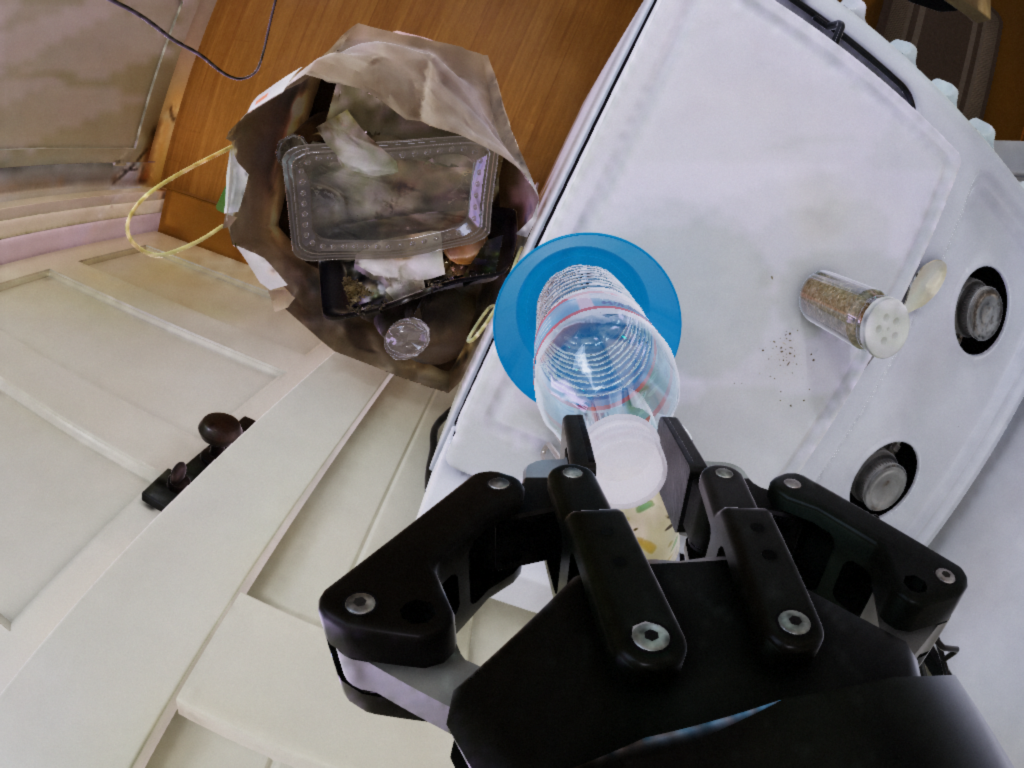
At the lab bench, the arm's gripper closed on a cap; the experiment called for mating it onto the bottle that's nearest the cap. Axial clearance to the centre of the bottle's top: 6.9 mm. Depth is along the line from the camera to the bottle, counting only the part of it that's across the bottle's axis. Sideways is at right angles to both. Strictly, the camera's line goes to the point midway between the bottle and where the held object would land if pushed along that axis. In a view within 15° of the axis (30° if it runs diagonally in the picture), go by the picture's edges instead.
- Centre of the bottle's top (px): (624, 438)
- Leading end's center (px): (619, 451)
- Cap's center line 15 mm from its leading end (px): (626, 476)
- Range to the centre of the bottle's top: 17.8 cm
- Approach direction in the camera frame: [0.04, -0.36, 0.93]
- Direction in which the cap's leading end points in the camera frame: [0.04, -0.40, 0.92]
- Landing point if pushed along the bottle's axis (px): (616, 442)
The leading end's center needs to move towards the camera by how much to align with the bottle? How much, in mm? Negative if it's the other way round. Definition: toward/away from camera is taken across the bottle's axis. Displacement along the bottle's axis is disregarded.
0
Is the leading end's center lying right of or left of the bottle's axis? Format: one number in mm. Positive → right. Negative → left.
-3
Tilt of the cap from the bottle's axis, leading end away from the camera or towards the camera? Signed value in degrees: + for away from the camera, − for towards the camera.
-2
